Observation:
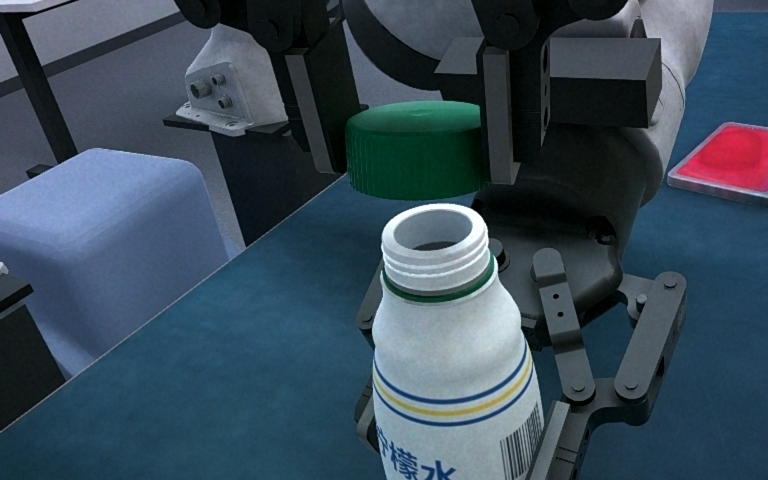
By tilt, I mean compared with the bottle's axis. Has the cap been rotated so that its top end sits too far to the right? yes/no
yes

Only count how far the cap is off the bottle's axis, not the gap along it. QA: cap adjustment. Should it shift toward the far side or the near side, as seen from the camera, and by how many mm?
Far side, 19.8 mm

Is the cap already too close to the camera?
Yes

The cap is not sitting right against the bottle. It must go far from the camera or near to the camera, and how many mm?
Far from the camera, by 19.8 mm.

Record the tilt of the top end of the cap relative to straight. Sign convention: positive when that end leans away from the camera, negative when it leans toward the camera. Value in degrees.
8.7°
